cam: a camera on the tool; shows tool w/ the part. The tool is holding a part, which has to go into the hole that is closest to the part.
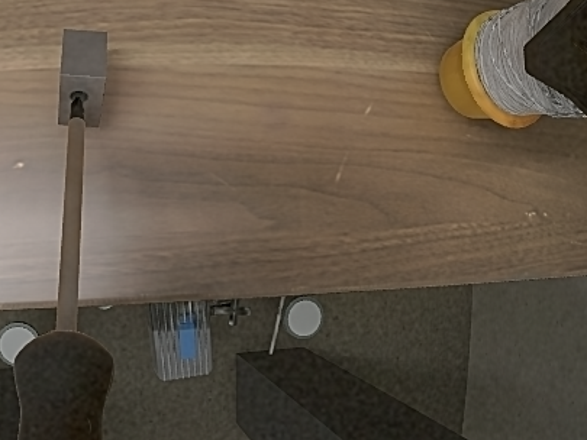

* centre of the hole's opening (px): (78, 96)

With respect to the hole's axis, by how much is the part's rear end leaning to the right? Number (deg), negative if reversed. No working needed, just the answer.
0
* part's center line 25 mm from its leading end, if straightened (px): (74, 152)

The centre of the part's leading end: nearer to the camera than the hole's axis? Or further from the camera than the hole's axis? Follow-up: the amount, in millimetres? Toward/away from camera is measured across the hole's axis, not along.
0.6 mm further
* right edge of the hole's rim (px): (87, 97)

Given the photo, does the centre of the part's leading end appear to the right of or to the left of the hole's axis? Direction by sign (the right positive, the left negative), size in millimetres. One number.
-0.2
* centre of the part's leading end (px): (78, 97)
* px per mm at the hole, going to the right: 2.6
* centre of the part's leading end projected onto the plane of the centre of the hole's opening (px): (78, 97)

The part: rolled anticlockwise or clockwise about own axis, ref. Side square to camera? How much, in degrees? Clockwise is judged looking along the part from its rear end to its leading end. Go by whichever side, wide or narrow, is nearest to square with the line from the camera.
Can't tell exactly from this view: probably between 0 degrees and 35 degrees anticlockwise. I'd look again from closer, or from another side.

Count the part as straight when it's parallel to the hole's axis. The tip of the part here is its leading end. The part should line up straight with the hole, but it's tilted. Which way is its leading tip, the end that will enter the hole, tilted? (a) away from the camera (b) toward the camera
a

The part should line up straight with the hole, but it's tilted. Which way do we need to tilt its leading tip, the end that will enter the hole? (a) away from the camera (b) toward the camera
b
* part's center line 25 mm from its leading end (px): (75, 144)
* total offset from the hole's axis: 0.6 mm
